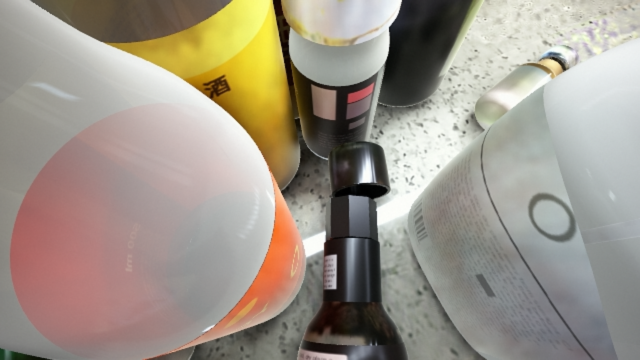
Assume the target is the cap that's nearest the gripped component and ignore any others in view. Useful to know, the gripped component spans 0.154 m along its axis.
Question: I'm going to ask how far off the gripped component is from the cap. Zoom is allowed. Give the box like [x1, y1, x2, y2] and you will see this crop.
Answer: [240, 110, 490, 360]
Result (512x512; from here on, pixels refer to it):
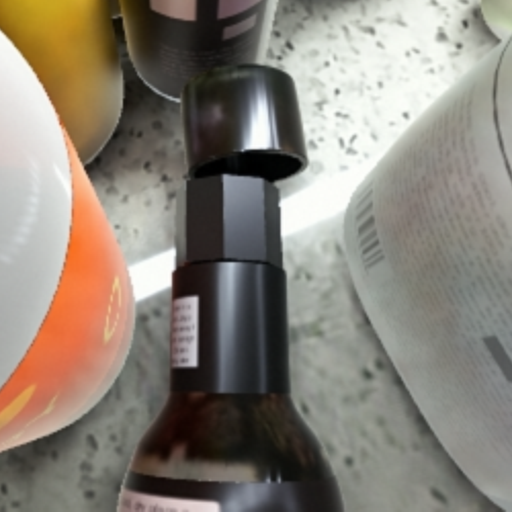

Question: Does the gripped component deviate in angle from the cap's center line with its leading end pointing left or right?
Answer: Right

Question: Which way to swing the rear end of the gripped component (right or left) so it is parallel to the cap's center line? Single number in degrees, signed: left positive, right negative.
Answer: -5

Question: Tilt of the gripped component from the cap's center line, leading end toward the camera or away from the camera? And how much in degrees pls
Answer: Away, 2°

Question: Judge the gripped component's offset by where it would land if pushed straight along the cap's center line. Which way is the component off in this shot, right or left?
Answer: It's off to the left.
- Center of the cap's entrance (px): [247, 170]
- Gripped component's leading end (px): [226, 190]
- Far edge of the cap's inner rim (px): [248, 184]
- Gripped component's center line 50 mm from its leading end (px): [230, 385]
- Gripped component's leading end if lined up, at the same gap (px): [249, 186]
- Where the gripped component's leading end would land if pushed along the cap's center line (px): [225, 174]
